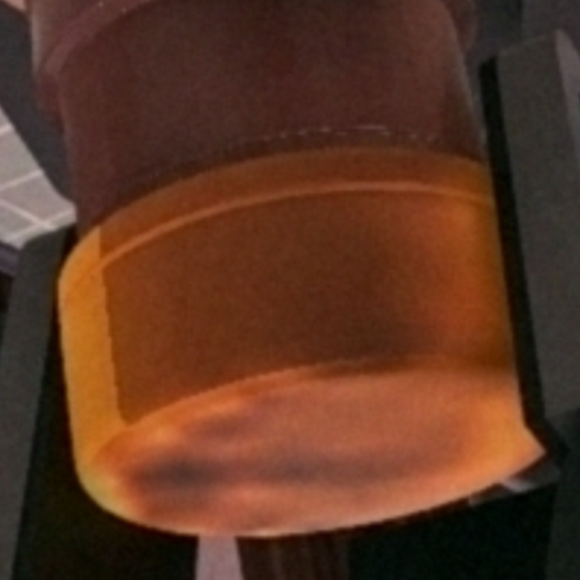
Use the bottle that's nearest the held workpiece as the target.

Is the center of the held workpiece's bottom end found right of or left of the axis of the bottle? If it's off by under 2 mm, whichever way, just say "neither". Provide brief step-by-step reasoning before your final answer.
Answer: Leading end at (302, 269), bottle at (288, 228)
Gap along the axis ≈ 3.8 mm
Pushed straight on, it lands at (294, 226)
Its miss has a component of 6.2 px right
Scale that way ≈ 12.06 px/mm
Offset = 6.2 / 12.06 = 0.5 mm
=> neither
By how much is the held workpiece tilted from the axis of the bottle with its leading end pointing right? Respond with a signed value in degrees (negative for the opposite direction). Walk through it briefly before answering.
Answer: Leading end at (302, 269)
10 mm back along its center line: (320, 382)
If it were straight, that would be at (325, 384)
The difference has a component of 4.3 px left
At about 12.65 px/mm, that's 4.3 / 12.65 = 0.3 mm
Its rear end leans asin(0.3 / 10) = 2° that way, so its leading end points right
=> 2
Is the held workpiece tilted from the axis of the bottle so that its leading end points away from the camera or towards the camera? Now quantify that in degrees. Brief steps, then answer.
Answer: If it were straight, the held workpiece would be seen about 69° from end-on
It's seen about 65° from end-on
Its rear end leans 69 - 65 = 4° towards the camera, so its leading end points away from the camera
=> 4° away
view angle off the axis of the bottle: 67°
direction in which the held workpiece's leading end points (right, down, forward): [-0.14, -0.86, 0.49]
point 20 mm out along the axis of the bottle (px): (333, 461)
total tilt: 5°
